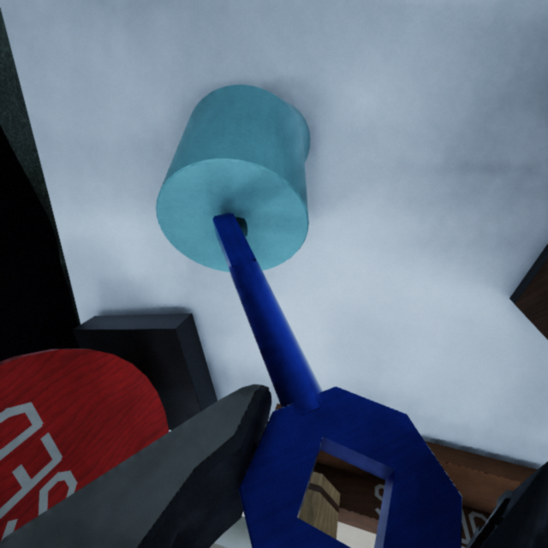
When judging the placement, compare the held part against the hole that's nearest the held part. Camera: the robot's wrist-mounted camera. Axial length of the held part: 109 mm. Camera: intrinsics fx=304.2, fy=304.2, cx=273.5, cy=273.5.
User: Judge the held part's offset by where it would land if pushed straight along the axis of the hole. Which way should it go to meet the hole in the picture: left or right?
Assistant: Right
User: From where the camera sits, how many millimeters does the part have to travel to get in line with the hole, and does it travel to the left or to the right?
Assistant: 4 mm, to the right
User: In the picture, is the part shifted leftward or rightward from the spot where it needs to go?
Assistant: It's shifted leftward.
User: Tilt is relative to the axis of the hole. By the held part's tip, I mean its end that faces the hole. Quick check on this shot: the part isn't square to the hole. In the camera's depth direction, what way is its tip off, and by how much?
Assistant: Away from the camera, 14°
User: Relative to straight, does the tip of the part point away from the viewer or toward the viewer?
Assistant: away
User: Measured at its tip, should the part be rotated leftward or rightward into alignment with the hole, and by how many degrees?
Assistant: Rightward, 19°
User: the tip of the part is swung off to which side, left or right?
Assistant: left
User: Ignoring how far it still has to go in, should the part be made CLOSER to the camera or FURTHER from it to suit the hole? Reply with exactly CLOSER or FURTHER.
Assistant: FURTHER
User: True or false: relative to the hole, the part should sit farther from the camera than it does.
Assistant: True
